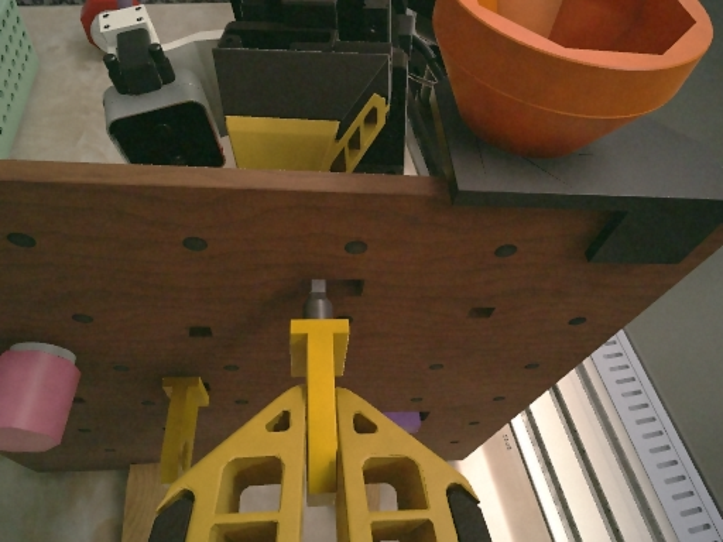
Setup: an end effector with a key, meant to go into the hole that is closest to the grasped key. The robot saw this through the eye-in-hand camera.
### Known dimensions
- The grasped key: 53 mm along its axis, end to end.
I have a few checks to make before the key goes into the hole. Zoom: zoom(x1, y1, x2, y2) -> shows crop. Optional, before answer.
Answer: zoom(160, 230, 450, 520)
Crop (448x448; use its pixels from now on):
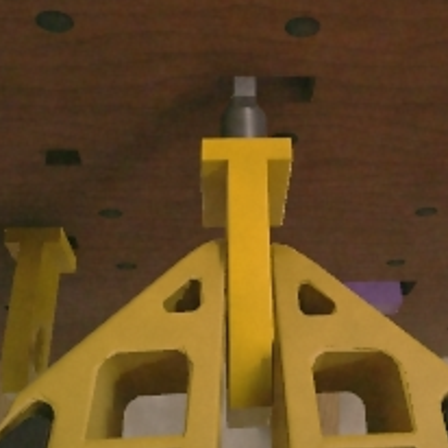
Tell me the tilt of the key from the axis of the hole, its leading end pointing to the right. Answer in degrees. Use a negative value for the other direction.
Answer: -1
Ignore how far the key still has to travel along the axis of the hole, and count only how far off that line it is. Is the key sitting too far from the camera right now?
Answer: No
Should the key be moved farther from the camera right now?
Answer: Yes
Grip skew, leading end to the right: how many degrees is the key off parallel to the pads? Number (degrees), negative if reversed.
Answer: -1
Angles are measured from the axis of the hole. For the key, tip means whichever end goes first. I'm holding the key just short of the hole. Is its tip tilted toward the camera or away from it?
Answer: Away from the camera.
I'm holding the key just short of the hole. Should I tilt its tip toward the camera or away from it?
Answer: Toward the camera.
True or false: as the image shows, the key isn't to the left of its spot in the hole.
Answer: False
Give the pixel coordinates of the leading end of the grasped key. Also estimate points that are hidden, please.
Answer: [242, 101]
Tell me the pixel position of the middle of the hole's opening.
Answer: [265, 89]
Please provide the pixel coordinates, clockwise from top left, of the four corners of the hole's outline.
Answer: [218, 75], [315, 77], [310, 101], [217, 100]
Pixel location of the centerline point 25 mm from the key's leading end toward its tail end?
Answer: [245, 231]
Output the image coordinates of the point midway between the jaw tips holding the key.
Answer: [246, 256]
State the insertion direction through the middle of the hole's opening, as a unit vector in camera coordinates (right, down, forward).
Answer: [-0.05, -0.84, 0.54]
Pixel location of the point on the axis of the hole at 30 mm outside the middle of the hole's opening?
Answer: [268, 244]
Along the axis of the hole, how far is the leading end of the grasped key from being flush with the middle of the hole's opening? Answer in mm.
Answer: 4.6 mm
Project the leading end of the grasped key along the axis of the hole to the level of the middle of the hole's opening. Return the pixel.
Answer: [242, 79]
